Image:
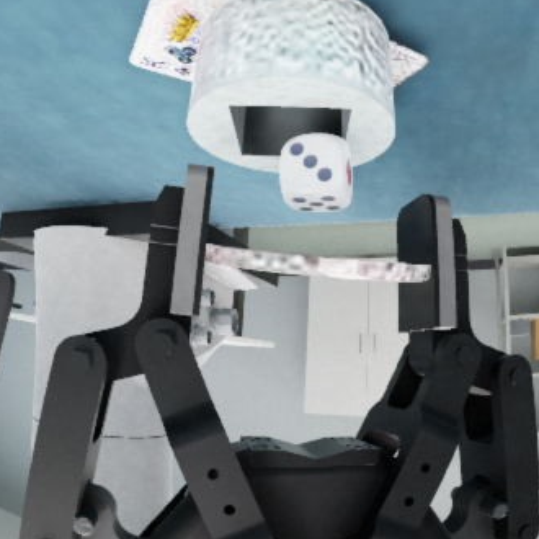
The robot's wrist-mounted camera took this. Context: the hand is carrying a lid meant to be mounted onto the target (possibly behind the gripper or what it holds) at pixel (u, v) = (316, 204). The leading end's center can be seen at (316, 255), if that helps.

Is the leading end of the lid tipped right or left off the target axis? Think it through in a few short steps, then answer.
Leading end at (316, 255)
10 mm back along its center line: (312, 293)
If it were straight, that would be at (315, 293)
The difference has a component of 2.4 px left
At about 3.86 px/mm, that's 2.4 / 3.86 = 0.6 mm
Its rear end leans asin(0.6 / 10) = 3° that way, so its leading end points right
So: Right

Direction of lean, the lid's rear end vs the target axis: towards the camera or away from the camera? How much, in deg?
Away, 13°
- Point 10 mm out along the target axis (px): (315, 240)

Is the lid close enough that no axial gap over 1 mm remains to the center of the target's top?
No
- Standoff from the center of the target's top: 14.0 mm
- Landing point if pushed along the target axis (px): (317, 204)
